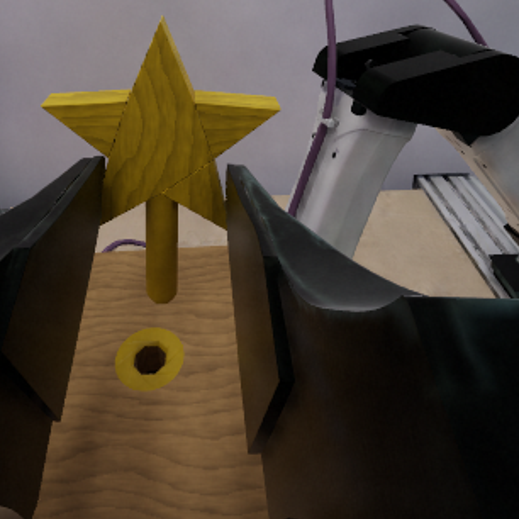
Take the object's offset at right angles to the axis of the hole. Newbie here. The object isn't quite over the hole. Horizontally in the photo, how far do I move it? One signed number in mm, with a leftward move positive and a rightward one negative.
+7.2 mm

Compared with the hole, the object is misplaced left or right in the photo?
Right

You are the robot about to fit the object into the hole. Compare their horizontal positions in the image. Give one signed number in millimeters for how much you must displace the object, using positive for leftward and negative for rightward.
+7.2 mm

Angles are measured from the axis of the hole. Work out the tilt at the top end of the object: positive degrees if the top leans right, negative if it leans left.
+7°

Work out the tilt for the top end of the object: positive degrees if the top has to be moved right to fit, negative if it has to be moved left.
-7°

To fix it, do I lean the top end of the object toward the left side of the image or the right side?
Left side

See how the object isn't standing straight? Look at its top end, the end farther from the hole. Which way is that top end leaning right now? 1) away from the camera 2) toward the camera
1

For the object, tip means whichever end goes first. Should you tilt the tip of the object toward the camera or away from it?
away
